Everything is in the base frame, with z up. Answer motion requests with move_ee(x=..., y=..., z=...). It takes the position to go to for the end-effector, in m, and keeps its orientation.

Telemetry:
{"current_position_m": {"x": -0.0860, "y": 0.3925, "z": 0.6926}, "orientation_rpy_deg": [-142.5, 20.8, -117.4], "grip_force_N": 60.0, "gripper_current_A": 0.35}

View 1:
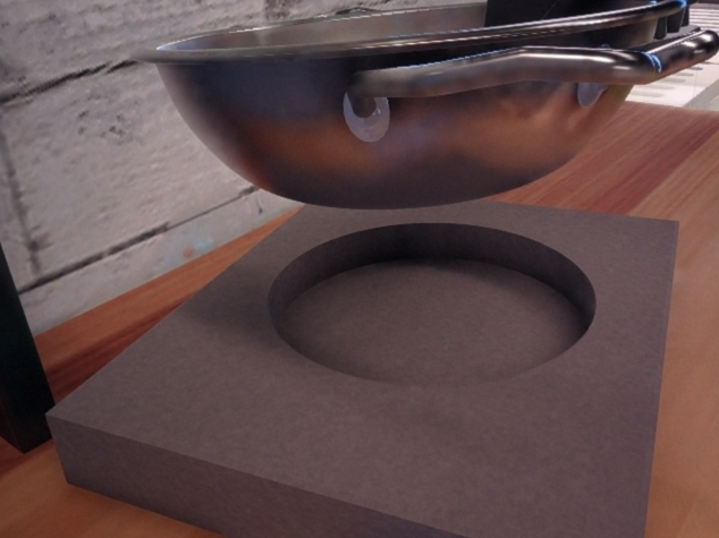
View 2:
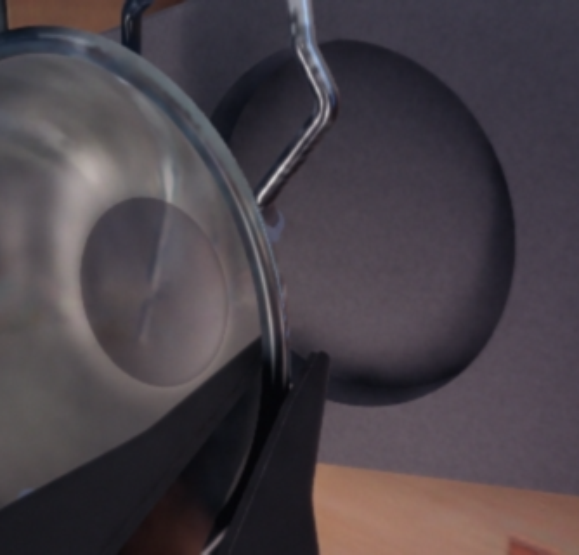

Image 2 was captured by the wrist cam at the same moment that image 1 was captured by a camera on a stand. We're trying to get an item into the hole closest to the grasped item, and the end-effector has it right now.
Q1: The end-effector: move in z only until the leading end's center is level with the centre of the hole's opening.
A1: move_ee(x=-0.0860, y=0.3925, z=0.6561)
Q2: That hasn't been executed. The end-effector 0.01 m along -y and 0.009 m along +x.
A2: move_ee(x=-0.0770, y=0.3825, z=0.6926)
